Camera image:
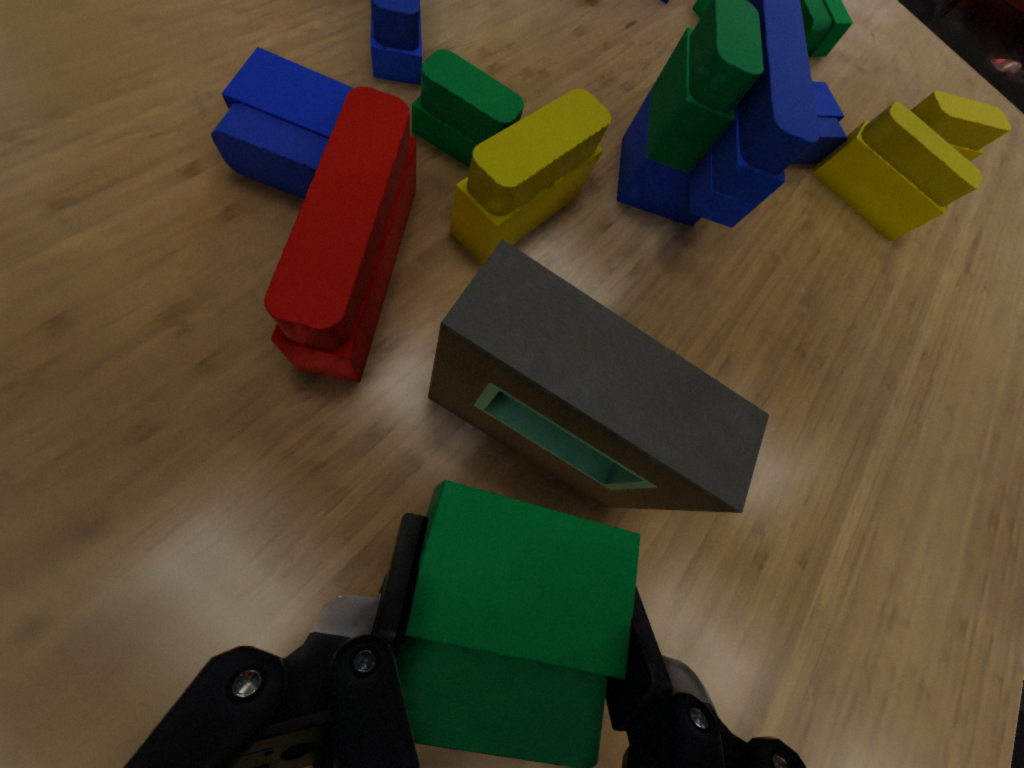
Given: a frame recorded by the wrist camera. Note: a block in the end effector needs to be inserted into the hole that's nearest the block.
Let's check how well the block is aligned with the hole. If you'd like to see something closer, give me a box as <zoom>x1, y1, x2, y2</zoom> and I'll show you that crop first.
<zoom>400, 198, 970, 768</zoom>
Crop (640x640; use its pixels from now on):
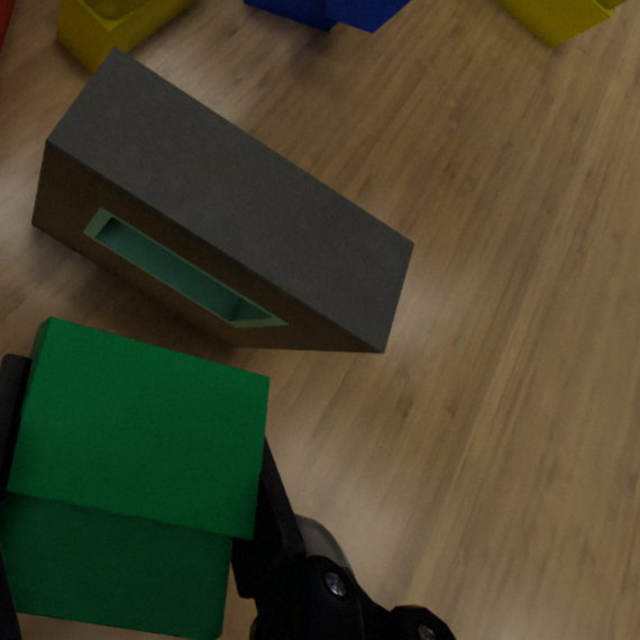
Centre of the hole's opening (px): [176, 274]
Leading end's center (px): [147, 349]
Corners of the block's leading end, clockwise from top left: [38, 325], [49, 316], [271, 377], [218, 374]
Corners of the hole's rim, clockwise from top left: [111, 216], [273, 317], [228, 321], [94, 237]
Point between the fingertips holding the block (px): [126, 398]
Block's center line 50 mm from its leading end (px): [105, 553]
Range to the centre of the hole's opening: 16.1 cm
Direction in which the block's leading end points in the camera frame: [0.23, -0.90, 0.38]
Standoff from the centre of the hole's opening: 31 mm
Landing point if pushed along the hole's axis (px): [191, 260]
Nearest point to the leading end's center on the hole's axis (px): [137, 352]
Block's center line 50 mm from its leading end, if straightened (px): [56, 531]

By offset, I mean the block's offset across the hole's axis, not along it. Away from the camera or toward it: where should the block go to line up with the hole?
Away from it

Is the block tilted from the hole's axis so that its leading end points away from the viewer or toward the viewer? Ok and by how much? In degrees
Toward, 1°

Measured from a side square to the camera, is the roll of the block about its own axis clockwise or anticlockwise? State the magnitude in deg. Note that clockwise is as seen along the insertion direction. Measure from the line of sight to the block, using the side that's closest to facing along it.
Clockwise, 18°

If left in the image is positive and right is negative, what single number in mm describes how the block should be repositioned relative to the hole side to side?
+2 mm

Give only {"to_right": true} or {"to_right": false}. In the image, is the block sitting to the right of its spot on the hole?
{"to_right": true}
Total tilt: 15°
